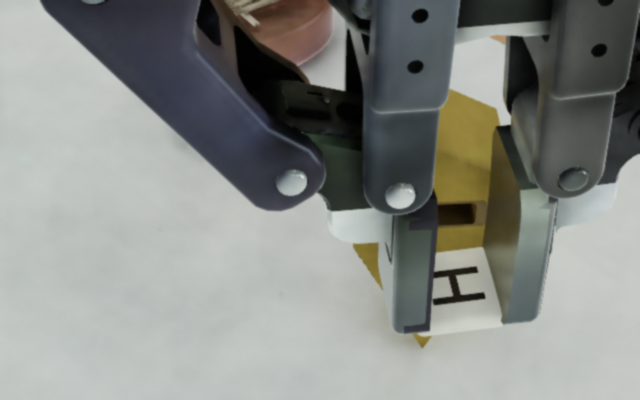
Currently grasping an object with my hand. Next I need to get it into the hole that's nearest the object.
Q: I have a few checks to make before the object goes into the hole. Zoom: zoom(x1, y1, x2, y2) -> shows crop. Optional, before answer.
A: zoom(350, 160, 570, 380)
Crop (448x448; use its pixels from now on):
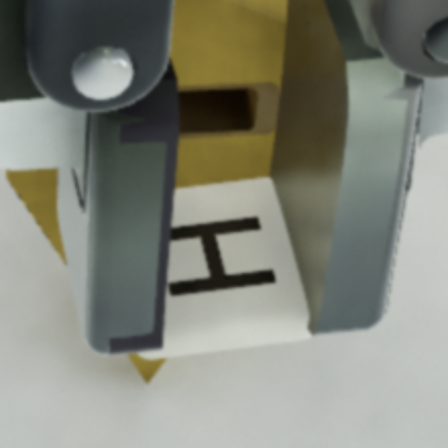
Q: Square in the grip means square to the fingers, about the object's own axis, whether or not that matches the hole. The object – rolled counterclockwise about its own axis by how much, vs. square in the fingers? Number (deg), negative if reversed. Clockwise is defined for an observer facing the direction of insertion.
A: 2
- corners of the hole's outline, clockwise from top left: (73, 95), (259, 87), (254, 130), (72, 138)
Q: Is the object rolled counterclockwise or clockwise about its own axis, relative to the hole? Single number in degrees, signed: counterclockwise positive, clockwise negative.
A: 2
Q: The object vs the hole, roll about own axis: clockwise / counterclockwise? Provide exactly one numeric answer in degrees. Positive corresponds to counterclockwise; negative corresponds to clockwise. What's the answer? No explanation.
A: 2
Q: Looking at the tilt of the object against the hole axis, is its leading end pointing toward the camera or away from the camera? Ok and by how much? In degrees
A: 4° toward
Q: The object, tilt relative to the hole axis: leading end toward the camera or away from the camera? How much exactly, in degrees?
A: 4° toward
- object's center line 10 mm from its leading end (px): (211, 270)
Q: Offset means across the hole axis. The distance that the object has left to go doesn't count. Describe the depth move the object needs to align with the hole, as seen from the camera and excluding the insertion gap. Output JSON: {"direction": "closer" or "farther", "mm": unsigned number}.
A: {"direction": "farther", "mm": 3}
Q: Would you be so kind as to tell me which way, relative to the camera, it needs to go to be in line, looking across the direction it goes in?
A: Away from the camera
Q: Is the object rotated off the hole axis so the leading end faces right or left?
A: left
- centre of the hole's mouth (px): (164, 113)
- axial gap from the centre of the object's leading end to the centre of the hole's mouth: 16 mm
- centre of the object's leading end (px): (192, 196)
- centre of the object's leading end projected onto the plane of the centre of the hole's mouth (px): (175, 91)
